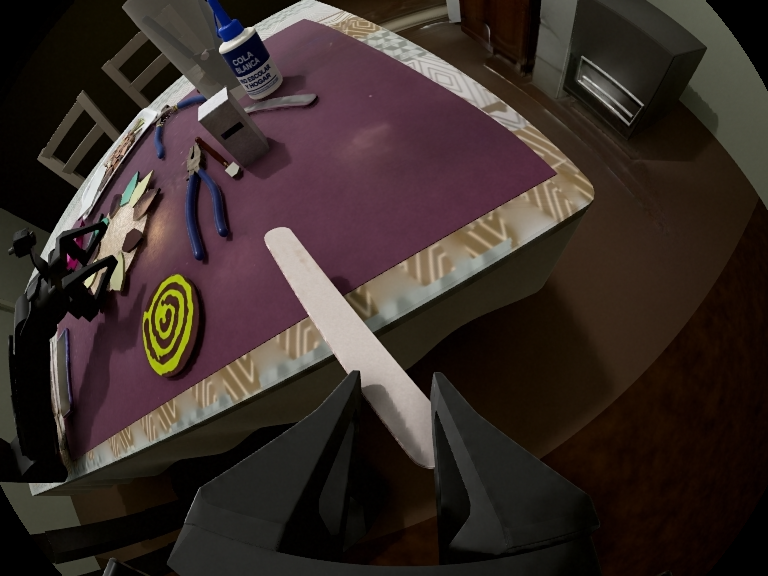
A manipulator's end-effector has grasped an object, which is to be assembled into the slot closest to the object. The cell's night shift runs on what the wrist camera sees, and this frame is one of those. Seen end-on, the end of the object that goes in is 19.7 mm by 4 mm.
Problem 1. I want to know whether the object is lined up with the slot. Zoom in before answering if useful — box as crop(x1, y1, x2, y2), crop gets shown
crop(90, 30, 370, 310)
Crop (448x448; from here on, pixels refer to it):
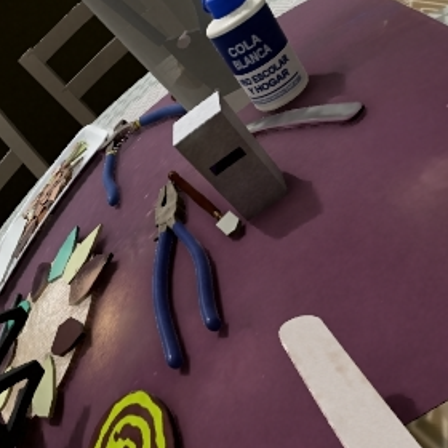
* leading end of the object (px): x=295, y=321
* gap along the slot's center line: 156.3 mm
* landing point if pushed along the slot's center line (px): x=246, y=148
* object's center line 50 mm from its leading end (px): x=335, y=382

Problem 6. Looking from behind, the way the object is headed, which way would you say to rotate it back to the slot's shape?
Counterclockwise.

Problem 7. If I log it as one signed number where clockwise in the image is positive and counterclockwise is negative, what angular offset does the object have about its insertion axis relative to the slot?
27°

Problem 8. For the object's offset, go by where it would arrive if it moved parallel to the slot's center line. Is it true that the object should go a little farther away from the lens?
Yes

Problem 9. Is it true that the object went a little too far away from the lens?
No

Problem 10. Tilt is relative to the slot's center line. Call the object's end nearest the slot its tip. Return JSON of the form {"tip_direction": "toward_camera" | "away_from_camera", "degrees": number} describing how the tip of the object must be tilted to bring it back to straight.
{"tip_direction": "toward_camera", "degrees": 20}
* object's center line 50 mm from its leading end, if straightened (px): x=327, y=416
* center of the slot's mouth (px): x=227, y=161
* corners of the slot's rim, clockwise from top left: x=210, y=168, x=238, y=147, x=245, y=154, x=216, y=175

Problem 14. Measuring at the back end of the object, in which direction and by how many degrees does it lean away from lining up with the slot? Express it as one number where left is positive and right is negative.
-7°

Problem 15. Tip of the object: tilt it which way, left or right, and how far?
7° to the right
